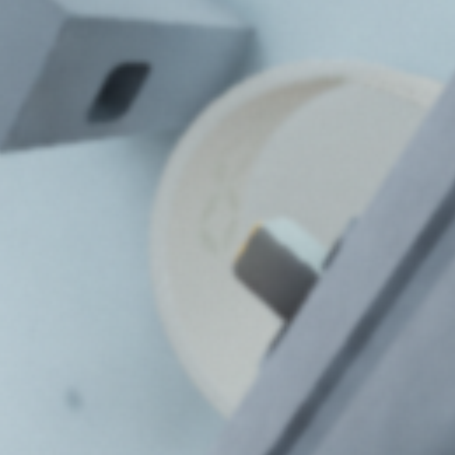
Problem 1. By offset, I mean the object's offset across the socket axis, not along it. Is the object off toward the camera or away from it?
away
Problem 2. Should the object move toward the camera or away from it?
toward
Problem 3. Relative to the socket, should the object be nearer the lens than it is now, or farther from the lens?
Nearer
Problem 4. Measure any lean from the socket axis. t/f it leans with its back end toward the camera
true
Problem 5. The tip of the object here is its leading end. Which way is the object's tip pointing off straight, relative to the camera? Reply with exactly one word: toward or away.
away
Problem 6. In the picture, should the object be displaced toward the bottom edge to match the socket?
No
